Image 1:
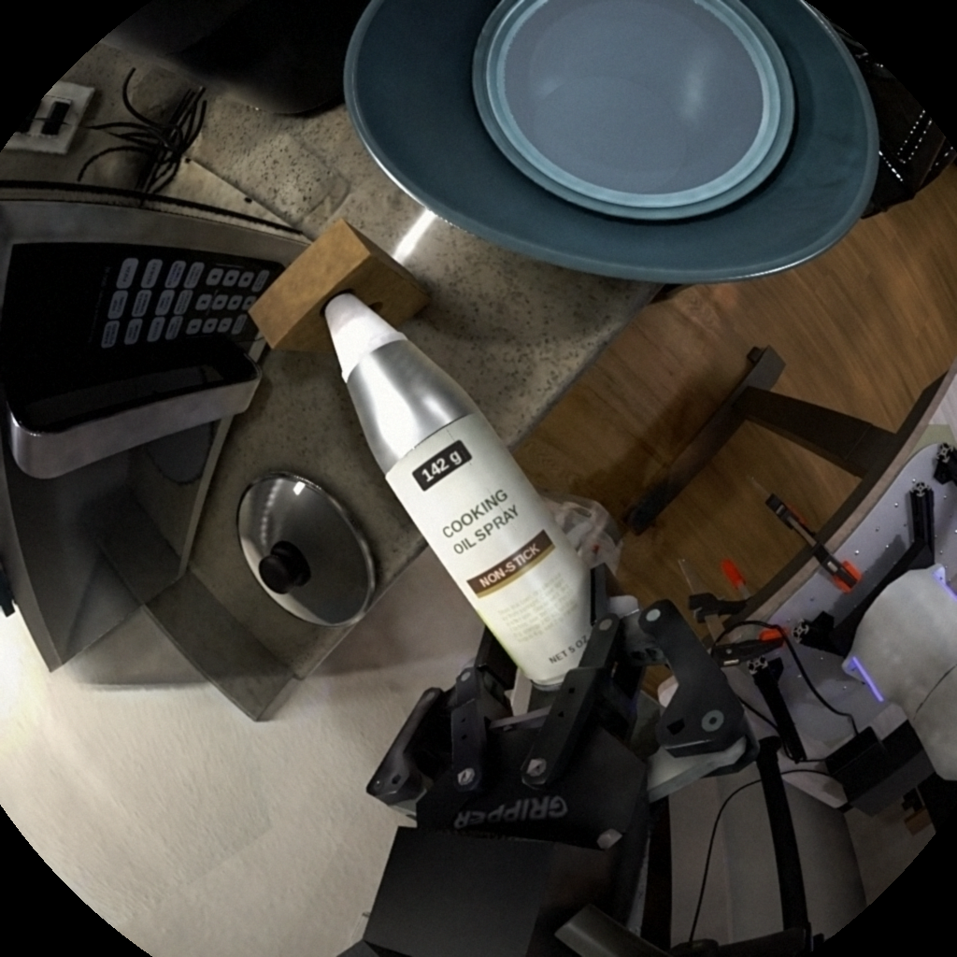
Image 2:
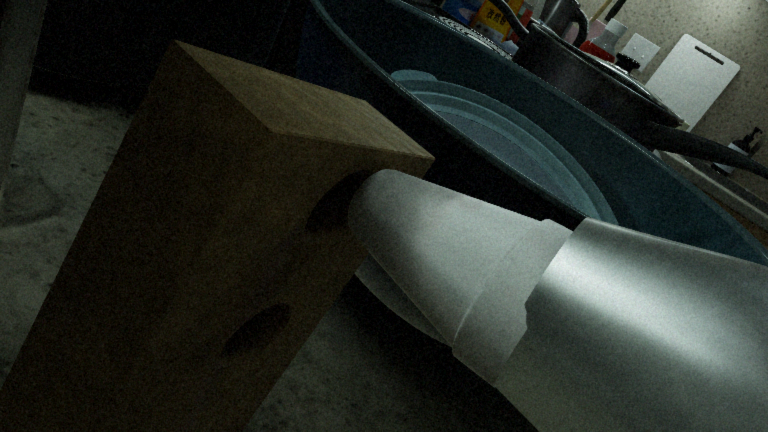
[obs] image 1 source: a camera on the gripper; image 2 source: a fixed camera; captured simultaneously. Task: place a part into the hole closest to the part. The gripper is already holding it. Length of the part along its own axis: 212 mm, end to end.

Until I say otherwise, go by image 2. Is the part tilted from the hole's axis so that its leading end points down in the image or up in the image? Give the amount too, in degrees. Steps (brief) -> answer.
Leading end at (365, 197)
50 mm back along its center line: (557, 317)
If it were straight, that would be at (532, 349)
The difference has a component of 39.6 px up in the image
At about 4.96 px/mm, that's 39.6 / 4.96 = 8.0 mm
Its rear end leans asin(8.0 / 50) = 9° that way, so its leading end points down in the image
Final answer: 9° down

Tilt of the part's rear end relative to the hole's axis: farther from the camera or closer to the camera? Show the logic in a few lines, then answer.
If it were straight, the part would be seen about 67° from end-on
It's seen about 64° from end-on
Its rear end leans 67 - 64 = 3° closer to the camera, so its leading end points farther from the camera
Final answer: closer
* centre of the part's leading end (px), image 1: (338, 303)
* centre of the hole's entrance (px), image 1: (337, 303)
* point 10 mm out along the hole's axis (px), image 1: (347, 316)
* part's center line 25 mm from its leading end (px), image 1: (360, 337)
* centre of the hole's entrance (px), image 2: (342, 207)
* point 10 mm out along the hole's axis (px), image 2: (371, 234)
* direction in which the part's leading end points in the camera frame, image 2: [-0.78, -0.49, 0.40]
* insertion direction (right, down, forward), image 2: [-0.69, -0.63, 0.35]
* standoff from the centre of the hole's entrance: 2.7 mm
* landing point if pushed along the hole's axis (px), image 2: (358, 190)
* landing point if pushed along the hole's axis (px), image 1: (335, 299)
